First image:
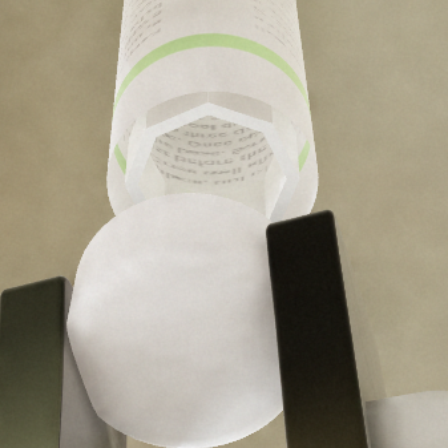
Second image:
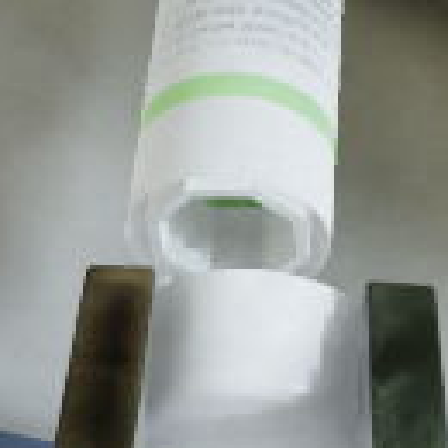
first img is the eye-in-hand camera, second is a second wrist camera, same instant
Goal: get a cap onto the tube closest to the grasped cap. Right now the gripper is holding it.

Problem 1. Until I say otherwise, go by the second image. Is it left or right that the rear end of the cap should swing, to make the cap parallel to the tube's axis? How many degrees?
Right, 1°
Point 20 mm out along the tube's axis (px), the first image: (211, 274)
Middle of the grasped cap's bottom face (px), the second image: (255, 326)
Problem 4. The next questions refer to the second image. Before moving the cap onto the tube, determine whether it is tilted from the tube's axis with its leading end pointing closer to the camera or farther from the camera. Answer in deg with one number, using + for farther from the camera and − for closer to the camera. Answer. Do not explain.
-5
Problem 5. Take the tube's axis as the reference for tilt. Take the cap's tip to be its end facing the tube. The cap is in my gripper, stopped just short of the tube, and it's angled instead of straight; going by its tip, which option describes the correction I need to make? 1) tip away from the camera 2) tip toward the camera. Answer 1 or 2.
1
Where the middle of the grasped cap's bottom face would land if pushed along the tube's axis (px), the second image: (262, 218)
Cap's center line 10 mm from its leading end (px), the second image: (249, 409)
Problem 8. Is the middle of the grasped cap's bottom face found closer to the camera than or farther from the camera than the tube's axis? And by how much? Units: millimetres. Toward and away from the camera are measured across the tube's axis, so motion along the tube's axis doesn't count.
Closer, 4.6 mm
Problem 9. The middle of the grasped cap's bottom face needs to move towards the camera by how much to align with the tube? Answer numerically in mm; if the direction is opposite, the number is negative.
-4.6
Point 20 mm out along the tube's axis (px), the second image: (216, 385)
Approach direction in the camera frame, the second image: [0.07, -0.80, 0.60]
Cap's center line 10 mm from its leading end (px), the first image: (187, 337)
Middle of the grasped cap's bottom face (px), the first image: (190, 293)
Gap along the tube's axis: 15.0 mm
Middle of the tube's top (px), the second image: (227, 240)
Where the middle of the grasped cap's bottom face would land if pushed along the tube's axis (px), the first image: (192, 224)
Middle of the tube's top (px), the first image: (212, 182)
